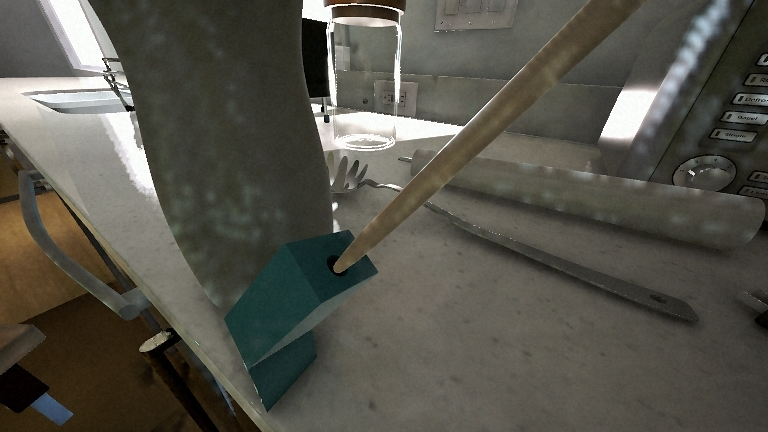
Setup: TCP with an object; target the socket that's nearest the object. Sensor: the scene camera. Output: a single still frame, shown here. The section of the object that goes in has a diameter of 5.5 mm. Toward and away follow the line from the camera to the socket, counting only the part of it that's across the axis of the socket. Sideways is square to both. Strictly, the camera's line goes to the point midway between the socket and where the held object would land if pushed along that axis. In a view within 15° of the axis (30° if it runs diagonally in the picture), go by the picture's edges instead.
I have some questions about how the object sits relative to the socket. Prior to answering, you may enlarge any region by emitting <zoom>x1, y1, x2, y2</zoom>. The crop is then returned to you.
<zoom>260, 220, 390, 350</zoom>
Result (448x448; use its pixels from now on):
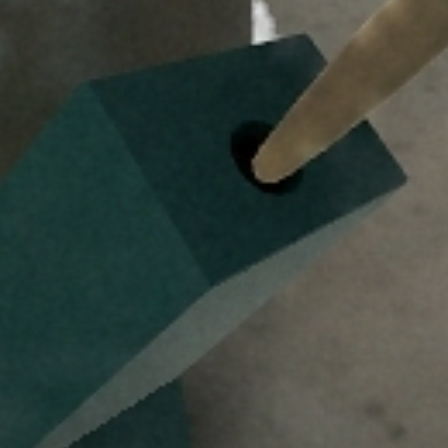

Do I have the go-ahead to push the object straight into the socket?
No. Move the object 0.0101 m farther from the camera. Then slide it straight in.

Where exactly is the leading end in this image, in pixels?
[262, 173]

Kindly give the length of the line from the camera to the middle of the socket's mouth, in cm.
8.3 cm

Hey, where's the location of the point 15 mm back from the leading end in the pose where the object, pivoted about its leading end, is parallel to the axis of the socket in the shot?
[380, 59]

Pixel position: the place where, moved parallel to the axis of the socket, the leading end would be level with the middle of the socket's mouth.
[212, 220]
